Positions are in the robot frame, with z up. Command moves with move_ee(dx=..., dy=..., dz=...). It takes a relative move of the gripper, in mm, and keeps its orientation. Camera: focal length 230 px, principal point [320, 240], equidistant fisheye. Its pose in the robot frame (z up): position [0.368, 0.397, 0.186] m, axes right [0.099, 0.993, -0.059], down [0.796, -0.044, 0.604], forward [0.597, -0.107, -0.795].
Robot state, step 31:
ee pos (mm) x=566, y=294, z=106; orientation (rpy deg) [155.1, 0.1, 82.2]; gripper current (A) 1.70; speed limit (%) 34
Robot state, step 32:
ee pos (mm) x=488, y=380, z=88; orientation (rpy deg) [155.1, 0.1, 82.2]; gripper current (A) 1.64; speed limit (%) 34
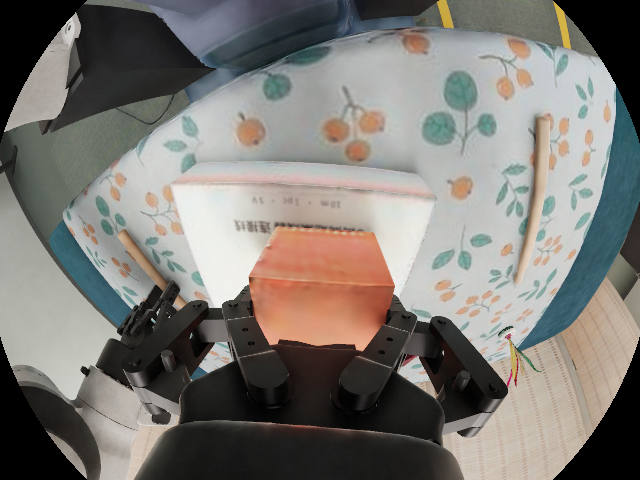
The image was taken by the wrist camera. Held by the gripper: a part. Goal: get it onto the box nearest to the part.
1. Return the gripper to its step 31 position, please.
move_ee(dx=78, dy=-86, dz=18)
